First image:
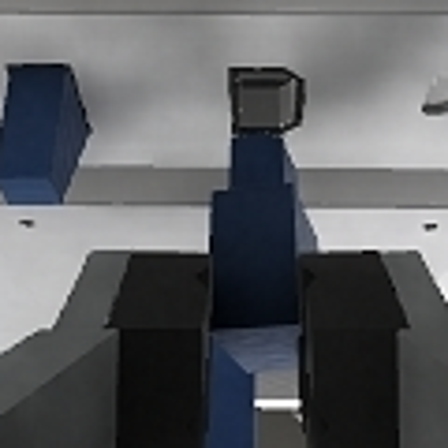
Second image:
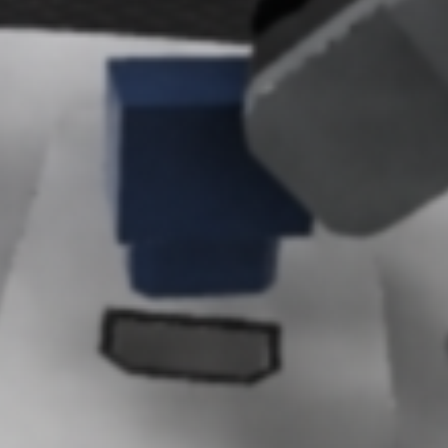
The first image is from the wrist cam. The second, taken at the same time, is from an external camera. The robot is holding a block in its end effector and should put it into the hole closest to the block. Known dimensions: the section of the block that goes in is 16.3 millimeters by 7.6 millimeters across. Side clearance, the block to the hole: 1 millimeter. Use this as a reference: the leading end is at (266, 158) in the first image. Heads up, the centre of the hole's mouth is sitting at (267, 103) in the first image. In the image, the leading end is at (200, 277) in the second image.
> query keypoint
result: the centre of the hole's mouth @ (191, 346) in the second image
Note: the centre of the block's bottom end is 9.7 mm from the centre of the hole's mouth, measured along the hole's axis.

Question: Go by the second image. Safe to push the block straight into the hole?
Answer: Not yet. Twist the block 14° clockwise, as seen from its rear end. Then push it straight in.
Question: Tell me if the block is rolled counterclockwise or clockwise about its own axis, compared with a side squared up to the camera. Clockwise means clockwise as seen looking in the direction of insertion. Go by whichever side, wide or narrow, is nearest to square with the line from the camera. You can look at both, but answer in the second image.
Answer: counterclockwise
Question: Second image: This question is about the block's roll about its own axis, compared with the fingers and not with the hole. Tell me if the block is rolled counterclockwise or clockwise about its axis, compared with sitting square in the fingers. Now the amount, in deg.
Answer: 14° counterclockwise
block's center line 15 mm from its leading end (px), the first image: (269, 264)
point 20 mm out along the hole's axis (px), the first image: (269, 229)
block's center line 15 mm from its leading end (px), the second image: (209, 161)
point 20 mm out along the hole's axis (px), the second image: (204, 199)
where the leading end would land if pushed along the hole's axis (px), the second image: (194, 345)
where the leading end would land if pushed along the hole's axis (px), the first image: (265, 102)
